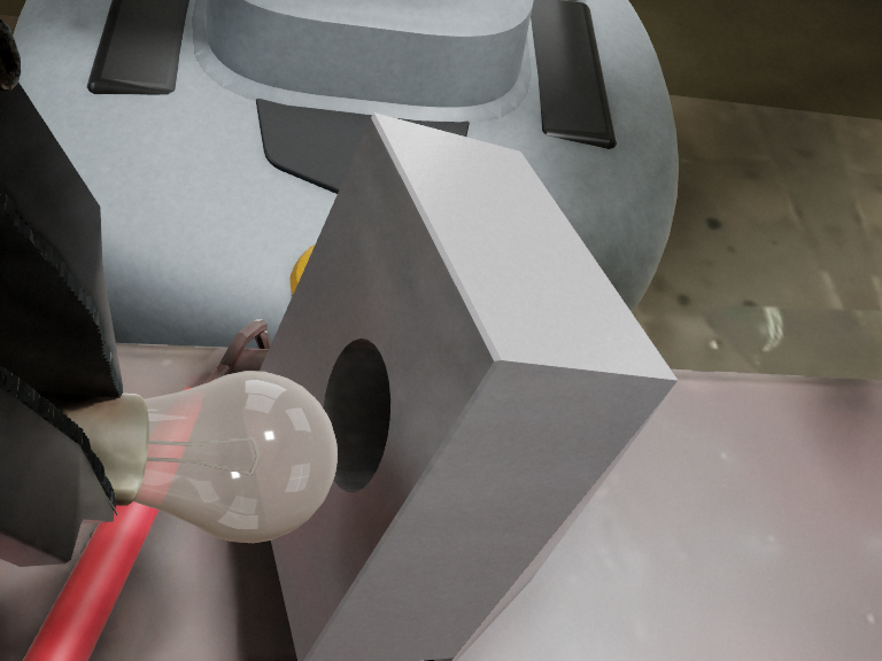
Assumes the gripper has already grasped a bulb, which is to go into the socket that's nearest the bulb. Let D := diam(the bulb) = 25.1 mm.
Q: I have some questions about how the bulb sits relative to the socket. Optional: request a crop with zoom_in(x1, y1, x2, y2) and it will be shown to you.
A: zoom_in(10, 161, 510, 661)
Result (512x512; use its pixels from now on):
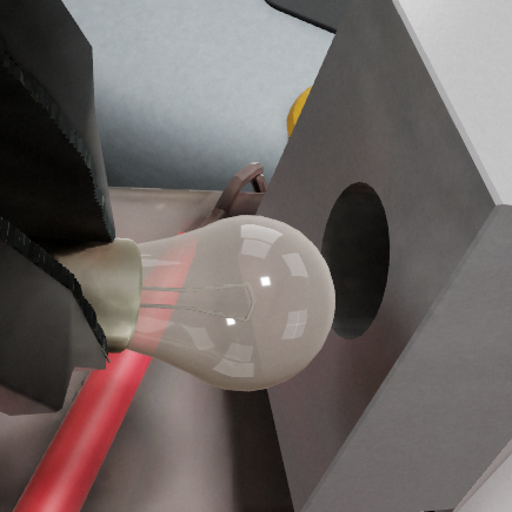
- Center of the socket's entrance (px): (352, 260)
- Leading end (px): (327, 306)
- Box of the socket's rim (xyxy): [319, 182, 389, 339]
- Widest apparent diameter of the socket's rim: 157 px
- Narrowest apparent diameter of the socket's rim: 69 px
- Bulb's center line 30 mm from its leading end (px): (123, 295)
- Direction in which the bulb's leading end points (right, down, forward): [0.86, 0.12, 0.50]
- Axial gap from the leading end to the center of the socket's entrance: 8 mm
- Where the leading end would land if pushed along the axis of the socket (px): (372, 308)
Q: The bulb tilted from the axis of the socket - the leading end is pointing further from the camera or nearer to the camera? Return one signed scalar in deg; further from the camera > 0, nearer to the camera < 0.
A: -1
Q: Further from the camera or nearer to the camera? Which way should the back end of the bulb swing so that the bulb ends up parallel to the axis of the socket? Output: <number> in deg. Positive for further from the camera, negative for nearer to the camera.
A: -1
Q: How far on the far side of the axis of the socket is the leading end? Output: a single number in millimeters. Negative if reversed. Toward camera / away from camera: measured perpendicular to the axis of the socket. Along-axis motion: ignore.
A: -8
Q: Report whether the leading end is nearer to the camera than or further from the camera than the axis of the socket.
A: Nearer
